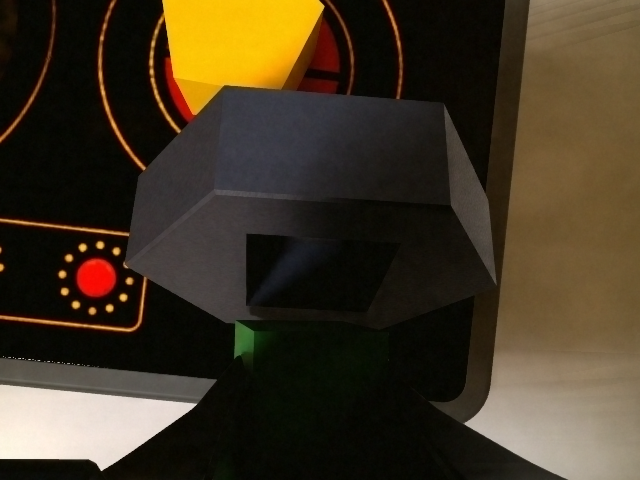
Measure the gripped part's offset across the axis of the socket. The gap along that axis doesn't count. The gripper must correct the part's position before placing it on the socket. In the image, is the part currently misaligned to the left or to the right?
To the left
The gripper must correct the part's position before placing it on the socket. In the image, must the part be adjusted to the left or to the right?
To the right
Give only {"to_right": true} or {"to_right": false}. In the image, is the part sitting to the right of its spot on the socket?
{"to_right": false}
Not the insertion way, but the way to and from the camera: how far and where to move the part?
4.1 mm closer to the camera
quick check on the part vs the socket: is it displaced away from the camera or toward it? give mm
away from the camera, 4.1 mm
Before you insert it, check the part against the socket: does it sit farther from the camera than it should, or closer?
Farther
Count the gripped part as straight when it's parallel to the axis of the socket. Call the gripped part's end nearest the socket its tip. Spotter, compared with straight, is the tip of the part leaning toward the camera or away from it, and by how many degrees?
Toward the camera, 22°
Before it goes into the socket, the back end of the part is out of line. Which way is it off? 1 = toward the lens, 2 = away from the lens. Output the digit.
2
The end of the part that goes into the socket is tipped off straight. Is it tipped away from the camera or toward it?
toward
